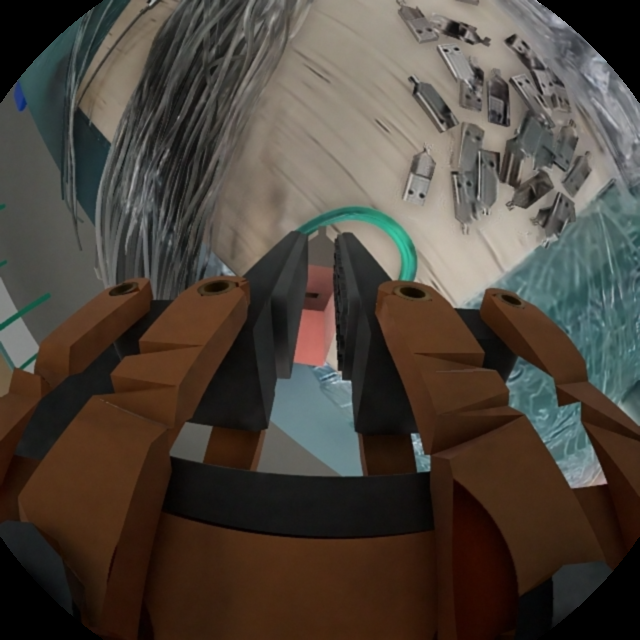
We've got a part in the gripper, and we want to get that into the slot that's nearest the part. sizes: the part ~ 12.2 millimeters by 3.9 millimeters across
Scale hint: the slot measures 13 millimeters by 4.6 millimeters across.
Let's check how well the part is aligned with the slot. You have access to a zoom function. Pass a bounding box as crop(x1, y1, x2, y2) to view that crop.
crop(270, 180, 400, 310)
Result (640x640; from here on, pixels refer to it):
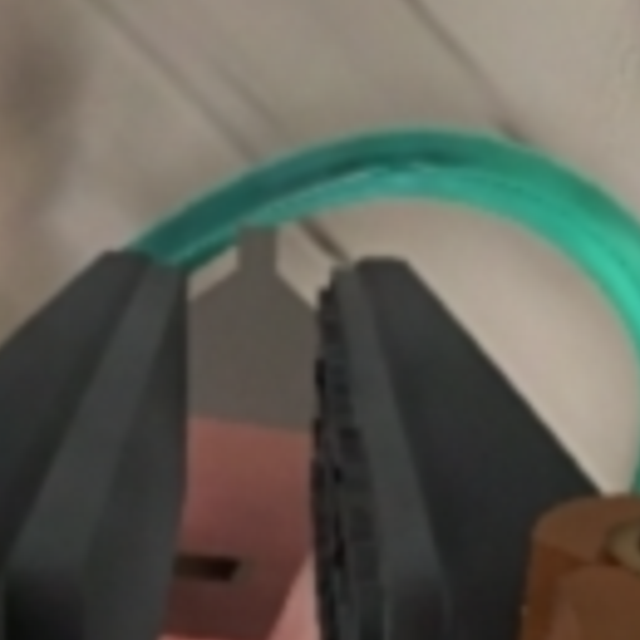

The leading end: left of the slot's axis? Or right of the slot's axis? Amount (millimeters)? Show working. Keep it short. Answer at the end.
Leading end at (249, 436), slot at (163, 563)
Gap along the axis ≈ 11.5 mm
Pushed straight in, it lands at (248, 560)
Its miss has a component of 84.3 px right
Scale that way ≈ 11.36 px/mm
Offset = 84.3 / 11.36 = 7.4 mm
Answer: right, 7.4 mm

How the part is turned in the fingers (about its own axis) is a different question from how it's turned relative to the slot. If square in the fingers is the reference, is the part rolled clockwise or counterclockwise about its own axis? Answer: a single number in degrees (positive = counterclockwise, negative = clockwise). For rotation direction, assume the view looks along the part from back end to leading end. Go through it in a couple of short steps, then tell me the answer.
Across its leading end, its midline runs from (179, 426) to (319, 446)
Square in the fingers, that would run from (177, 434) to (321, 438)
So it's rolled about 11° clockwise
Answer: -11

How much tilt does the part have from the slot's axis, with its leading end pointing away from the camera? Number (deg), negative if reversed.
16

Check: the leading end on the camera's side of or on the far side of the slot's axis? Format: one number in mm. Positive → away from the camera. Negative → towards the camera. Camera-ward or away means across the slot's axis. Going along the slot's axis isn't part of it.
0.6

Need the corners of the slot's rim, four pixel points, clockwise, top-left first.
(102, 546), (241, 559), (229, 581), (85, 567)

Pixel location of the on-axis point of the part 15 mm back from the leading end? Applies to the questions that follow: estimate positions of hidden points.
(252, 279)

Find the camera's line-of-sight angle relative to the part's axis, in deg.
56 degrees

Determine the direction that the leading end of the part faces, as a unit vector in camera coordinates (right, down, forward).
[-0.02, 0.70, 0.71]

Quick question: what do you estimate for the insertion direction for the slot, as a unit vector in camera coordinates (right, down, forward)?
[-0.01, 0.87, 0.49]

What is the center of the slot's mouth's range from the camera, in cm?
11.5 cm

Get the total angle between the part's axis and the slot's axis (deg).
16 degrees
